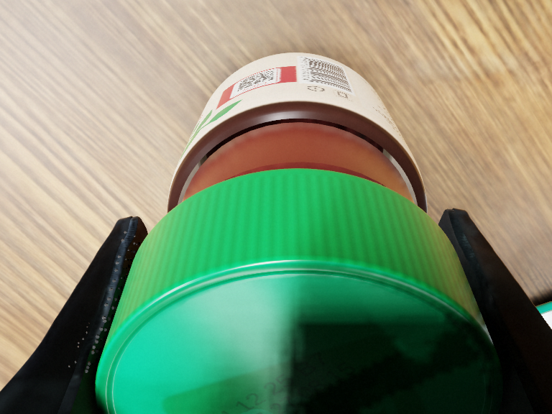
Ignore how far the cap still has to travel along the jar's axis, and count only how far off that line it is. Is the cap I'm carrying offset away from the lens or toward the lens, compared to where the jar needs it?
It's offset away from the lens.
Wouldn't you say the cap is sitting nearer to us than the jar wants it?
No
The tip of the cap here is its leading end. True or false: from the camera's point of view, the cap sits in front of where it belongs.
False
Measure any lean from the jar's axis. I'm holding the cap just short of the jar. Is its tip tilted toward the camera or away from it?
Toward the camera.
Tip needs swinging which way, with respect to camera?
Away from the camera.
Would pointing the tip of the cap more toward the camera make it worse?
Yes
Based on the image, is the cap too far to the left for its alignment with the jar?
Yes
